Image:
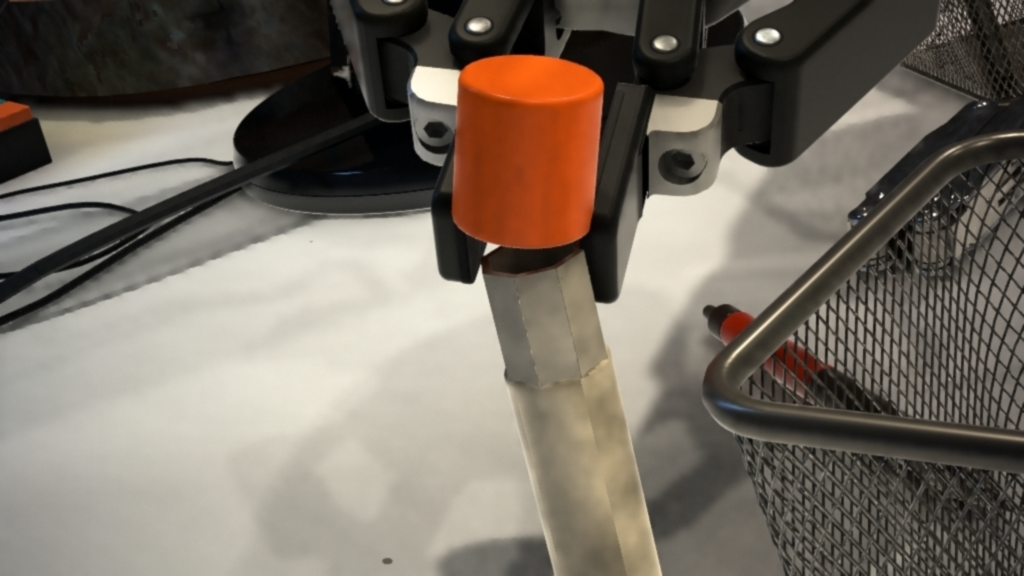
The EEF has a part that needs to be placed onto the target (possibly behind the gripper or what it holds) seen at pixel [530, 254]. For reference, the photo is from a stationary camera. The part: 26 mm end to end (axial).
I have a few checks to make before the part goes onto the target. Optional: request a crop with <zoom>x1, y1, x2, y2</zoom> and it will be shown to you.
<zoom>420, 10, 750, 340</zoom>
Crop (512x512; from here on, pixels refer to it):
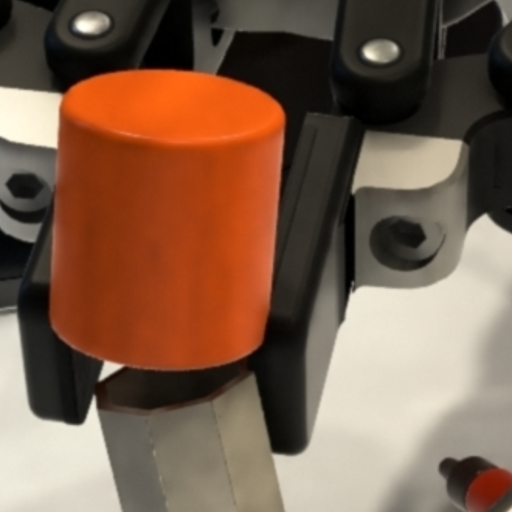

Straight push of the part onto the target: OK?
No. Tilt the part's rear end 16° to the left and 3° away from the viewer, pivoting on its lower end. Then push it straight on.

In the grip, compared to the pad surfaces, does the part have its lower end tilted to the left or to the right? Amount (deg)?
Left, 1°
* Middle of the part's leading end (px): (158, 328)
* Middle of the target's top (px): (172, 378)
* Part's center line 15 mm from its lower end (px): (166, 202)
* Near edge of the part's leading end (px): (167, 373)
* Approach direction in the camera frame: [0.21, 0.90, 0.39]
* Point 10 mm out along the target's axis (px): (153, 297)
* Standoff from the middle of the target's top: 6.1 mm
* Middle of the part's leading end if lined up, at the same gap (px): (160, 328)
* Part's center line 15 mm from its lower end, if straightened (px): (129, 203)
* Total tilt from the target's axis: 16°
